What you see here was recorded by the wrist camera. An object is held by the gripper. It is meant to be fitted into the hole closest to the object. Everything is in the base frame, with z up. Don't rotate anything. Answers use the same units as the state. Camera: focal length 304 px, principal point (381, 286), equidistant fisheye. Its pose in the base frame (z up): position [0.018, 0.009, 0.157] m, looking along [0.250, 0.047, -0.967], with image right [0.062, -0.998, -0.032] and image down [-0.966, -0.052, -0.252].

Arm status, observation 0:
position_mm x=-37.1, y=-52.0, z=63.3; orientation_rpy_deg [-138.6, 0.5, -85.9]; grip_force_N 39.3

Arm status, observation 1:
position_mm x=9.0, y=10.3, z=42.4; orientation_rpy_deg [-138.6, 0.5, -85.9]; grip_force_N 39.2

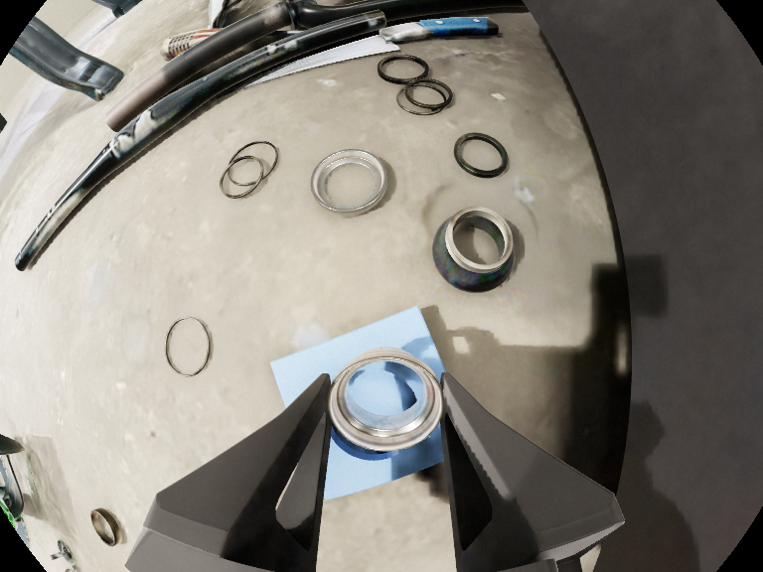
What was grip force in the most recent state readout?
39.2 N

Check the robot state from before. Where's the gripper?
x=9.0, y=10.3, z=42.4

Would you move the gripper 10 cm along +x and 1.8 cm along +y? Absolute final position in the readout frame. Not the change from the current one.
x=109.0, y=28.3, z=42.4
